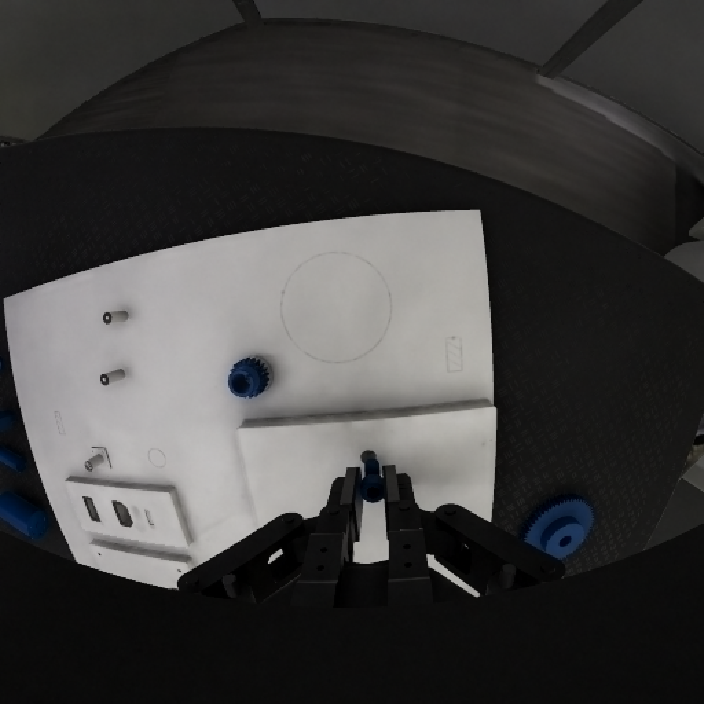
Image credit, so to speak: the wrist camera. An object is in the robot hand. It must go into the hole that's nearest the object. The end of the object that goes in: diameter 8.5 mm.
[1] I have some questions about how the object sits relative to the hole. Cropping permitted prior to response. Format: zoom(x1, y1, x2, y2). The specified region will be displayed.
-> zoom(310, 410, 450, 550)
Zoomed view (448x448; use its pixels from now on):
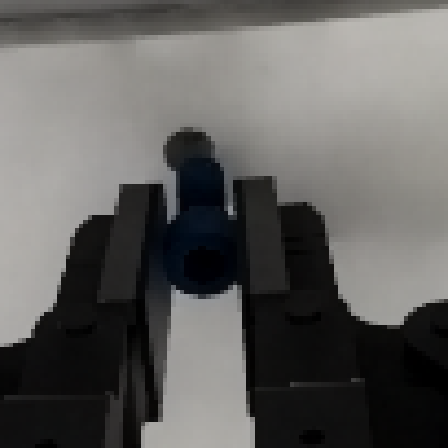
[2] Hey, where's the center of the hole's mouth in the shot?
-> x=189, y=152
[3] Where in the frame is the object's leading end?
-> x=200, y=174
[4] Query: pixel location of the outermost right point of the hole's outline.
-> x=215, y=152
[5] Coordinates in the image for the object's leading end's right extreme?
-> x=223, y=173
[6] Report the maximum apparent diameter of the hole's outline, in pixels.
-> 51 px
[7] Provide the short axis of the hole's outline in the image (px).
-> 45 px
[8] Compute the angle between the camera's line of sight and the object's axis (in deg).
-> 31°
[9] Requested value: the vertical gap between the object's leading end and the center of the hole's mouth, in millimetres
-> 0.5 mm
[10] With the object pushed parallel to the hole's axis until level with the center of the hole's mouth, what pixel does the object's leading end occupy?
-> x=200, y=172
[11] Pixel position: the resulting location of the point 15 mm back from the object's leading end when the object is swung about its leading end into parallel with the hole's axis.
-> x=201, y=213
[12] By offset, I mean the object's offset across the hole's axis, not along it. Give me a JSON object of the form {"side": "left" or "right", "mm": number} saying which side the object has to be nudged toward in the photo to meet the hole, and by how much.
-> {"side": "left", "mm": 1.8}
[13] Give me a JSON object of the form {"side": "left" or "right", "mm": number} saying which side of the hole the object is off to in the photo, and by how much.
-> {"side": "right", "mm": 1.8}
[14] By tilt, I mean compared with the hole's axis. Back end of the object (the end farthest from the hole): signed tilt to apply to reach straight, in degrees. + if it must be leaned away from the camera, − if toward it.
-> -4°
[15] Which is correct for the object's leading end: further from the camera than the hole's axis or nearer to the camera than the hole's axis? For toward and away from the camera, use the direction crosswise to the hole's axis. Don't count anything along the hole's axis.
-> Further
